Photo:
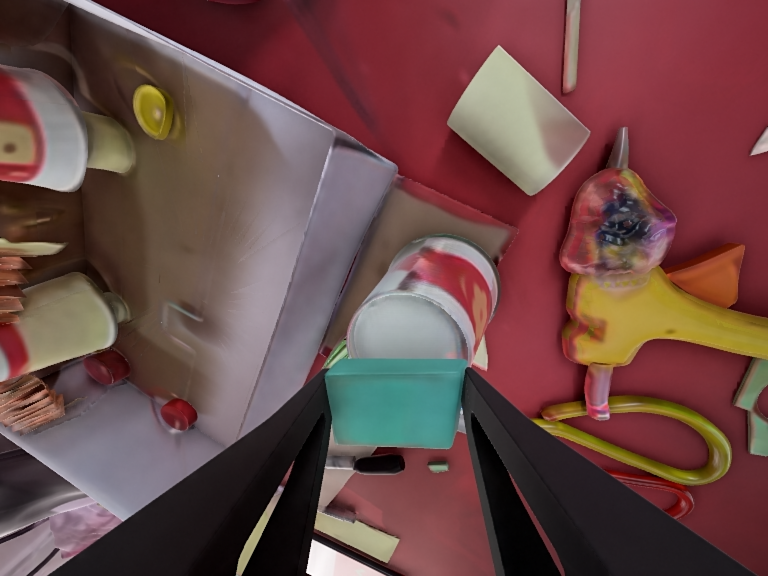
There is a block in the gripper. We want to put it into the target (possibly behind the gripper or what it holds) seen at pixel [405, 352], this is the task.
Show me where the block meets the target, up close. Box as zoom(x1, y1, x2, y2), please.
zoom(270, 220, 560, 510)
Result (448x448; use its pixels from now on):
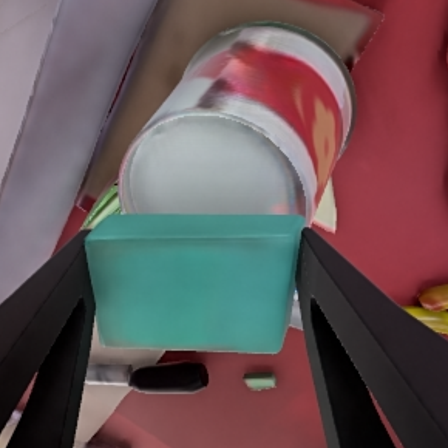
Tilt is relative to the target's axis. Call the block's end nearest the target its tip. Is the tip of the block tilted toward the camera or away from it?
toward
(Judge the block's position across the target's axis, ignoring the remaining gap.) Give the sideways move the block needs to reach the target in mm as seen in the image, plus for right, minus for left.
-4 mm
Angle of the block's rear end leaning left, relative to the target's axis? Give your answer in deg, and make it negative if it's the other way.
-15.8
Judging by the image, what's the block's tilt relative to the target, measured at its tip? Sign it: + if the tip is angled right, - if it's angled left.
-15.8°
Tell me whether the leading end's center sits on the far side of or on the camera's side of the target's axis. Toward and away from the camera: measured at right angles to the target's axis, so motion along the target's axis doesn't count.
far side
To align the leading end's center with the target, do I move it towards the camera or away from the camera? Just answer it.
towards
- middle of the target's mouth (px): (209,204)
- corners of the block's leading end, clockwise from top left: (101,211), (306,212), (289,325), (117,322)
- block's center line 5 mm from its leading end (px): (202,290)
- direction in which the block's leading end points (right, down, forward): [0.04, -0.49, 0.87]
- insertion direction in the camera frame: [0.28, -0.34, 0.90]
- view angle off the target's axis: 35.0°
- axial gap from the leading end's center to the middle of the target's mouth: 13 mm
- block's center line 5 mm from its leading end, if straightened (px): (197,287)
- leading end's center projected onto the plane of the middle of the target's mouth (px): (213,241)
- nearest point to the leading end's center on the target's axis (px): (197,234)
